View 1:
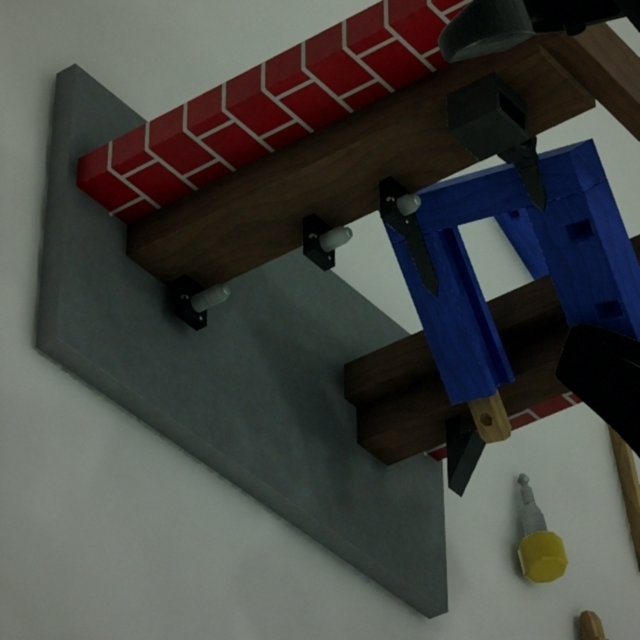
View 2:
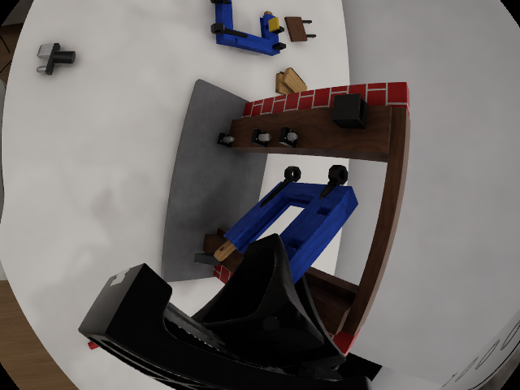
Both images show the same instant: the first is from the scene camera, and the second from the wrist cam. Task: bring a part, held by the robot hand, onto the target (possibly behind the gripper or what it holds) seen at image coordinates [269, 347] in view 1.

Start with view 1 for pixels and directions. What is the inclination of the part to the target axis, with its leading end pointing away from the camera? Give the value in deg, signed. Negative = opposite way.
11
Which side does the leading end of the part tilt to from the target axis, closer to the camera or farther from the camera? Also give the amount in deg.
11 degrees farther
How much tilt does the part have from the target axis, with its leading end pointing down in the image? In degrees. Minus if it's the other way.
-8
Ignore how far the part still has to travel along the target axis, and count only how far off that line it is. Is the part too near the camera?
No
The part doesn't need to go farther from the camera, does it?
No, it doesn't.
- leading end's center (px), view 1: (426, 298)
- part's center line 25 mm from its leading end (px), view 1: (482, 284)
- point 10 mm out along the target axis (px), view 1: (291, 337)
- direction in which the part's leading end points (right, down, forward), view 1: [-0.74, 0.19, 0.64]
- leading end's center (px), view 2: (258, 213)
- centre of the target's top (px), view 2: (222, 189)
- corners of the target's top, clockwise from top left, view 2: (199, 78), (276, 115), (244, 272), (162, 283)
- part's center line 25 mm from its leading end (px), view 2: (273, 218)
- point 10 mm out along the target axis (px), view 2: (227, 190)
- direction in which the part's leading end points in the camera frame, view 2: [-0.50, -0.09, 0.86]
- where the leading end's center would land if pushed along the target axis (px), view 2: (222, 201)
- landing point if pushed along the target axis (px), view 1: (291, 359)
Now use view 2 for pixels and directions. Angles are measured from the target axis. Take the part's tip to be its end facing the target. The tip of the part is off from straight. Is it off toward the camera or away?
away
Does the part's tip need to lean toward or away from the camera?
It needs to lean toward the camera.
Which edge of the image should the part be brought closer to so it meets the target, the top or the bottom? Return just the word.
top
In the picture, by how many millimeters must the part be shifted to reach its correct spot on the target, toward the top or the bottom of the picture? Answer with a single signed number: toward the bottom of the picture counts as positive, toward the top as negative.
-12.2 mm
